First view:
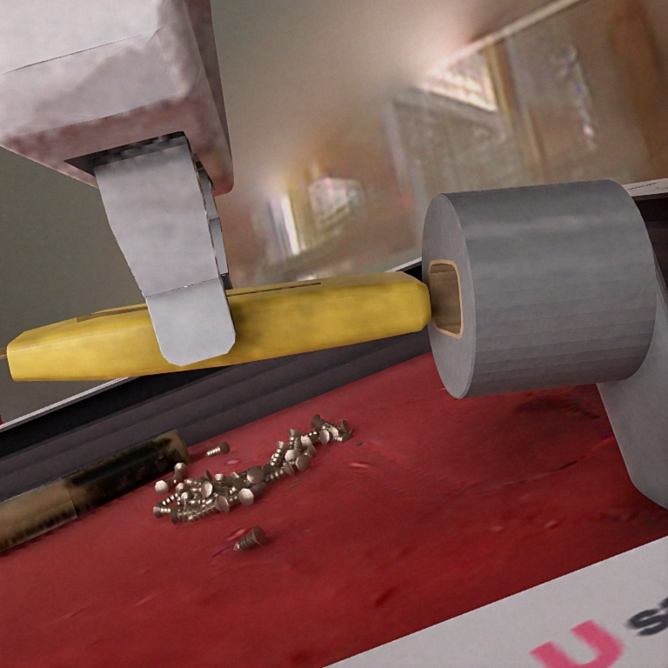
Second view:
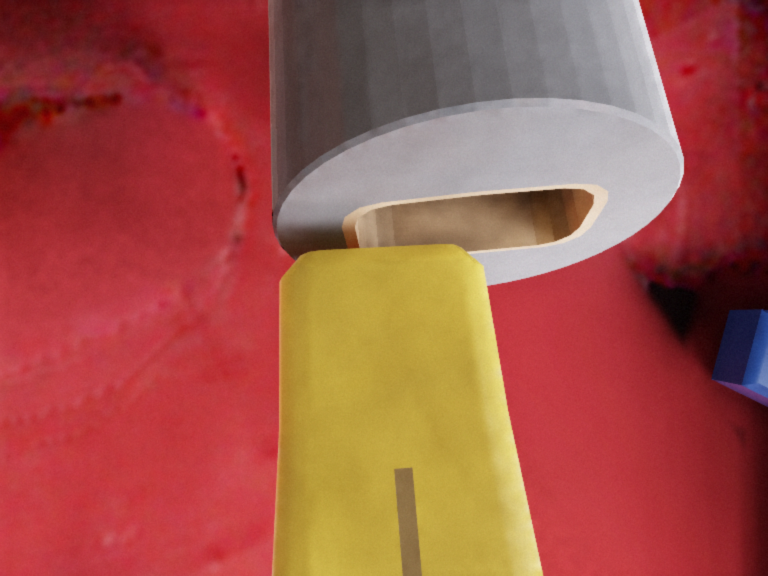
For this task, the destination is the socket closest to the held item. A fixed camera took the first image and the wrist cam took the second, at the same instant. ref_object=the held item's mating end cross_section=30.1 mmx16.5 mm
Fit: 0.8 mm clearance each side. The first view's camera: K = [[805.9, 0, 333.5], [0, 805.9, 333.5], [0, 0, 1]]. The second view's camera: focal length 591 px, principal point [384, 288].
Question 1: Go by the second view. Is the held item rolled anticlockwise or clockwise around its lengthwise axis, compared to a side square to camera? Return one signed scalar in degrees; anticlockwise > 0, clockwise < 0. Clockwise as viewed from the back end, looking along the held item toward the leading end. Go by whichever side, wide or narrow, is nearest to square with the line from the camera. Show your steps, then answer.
Across its leading end, its midline runs from [291, 263] to [467, 255]
Square to the camera, that would run from [292, 266] to [468, 253]
So it's rolled about 5° clockwise
So: -5
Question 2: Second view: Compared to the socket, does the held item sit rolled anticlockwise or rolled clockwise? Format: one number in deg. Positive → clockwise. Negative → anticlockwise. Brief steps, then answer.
Across its leading end, its midline runs from [291, 263] to [467, 255]
Matched to the socket, that would run from [293, 267] to [468, 252]
So it's rolled about 7° clockwise
So: 7
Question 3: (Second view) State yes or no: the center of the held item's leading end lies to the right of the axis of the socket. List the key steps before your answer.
Leading end at [380, 259], socket at [471, 226]
Gap along the axis ≈ 3.4 mm
Pushed straight in, it lands at [378, 237]
Its miss has a component of 93.4 px to the left
Scale that way ≈ 7.23 px/mm
Offset = 93.4 / 7.23 = 12.9 mm
So: no
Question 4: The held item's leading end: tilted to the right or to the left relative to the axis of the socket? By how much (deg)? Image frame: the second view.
1 degree right
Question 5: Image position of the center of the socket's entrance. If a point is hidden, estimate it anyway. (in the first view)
[444, 297]
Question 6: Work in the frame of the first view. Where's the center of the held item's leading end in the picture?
[421, 298]
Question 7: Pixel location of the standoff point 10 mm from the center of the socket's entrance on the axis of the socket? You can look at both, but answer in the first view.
[407, 301]
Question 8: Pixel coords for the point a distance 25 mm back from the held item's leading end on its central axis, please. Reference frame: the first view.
[333, 311]
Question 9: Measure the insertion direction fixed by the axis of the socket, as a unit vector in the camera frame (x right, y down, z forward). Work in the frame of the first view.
[0.99, -0.10, 0.09]
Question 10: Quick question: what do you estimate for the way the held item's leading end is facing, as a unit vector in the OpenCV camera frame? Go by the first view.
[0.99, -0.15, 0.08]
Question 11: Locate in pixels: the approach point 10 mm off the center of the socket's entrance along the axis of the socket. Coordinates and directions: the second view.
[481, 295]
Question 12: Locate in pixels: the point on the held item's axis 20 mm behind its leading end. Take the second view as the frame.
[391, 407]
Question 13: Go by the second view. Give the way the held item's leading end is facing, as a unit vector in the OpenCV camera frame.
[-0.07, -0.95, 0.29]
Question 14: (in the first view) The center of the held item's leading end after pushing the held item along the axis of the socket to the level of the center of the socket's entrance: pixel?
[433, 296]
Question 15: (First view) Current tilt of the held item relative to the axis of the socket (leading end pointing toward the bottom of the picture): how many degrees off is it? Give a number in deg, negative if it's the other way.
-3
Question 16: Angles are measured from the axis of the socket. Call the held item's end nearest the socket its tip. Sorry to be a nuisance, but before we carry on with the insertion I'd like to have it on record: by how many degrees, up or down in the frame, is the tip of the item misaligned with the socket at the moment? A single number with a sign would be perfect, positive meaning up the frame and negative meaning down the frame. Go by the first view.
+3°
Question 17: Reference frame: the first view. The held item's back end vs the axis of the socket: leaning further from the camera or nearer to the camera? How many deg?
1 degree further
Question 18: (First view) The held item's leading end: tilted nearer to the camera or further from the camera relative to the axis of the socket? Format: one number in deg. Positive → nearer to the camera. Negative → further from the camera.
1
